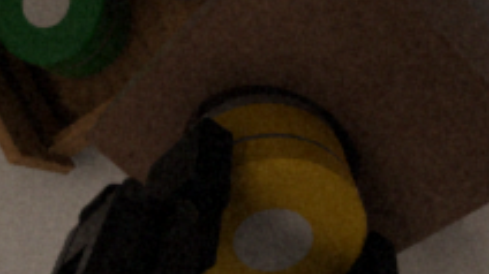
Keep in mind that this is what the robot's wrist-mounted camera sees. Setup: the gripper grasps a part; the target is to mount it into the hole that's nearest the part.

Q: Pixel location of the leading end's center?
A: (259, 166)
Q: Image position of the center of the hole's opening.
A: (268, 164)
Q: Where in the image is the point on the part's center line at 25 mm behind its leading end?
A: (272, 234)
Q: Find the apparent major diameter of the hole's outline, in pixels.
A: 184 px
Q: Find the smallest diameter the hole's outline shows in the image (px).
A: 141 px
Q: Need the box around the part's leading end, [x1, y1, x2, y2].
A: [176, 93, 340, 231]
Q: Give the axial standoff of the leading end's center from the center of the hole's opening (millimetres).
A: 6.9 mm
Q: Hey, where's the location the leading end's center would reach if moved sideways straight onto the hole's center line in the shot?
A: (261, 182)
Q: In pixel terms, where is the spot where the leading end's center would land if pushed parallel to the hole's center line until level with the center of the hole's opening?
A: (266, 149)
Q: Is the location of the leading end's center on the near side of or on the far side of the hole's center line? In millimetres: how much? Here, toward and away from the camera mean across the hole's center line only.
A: Near side, 4.1 mm
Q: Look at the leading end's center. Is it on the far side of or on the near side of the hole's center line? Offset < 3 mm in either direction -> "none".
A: Near side
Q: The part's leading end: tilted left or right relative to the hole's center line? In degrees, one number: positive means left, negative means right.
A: 18
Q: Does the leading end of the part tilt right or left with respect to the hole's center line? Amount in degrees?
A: Left, 18 degrees
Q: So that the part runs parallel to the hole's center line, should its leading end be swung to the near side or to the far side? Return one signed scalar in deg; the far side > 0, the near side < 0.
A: -11
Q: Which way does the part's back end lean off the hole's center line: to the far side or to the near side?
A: Near side
